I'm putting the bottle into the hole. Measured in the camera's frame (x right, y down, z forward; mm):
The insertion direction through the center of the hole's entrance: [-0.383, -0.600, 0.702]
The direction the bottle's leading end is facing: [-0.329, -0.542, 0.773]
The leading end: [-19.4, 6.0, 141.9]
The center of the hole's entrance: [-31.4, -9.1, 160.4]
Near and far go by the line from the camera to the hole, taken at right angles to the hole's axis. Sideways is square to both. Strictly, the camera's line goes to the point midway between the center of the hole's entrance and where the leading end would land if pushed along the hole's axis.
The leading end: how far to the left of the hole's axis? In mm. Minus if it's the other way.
-2.0
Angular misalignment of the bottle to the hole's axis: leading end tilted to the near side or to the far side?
far side
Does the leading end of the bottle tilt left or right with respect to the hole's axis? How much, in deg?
2° right
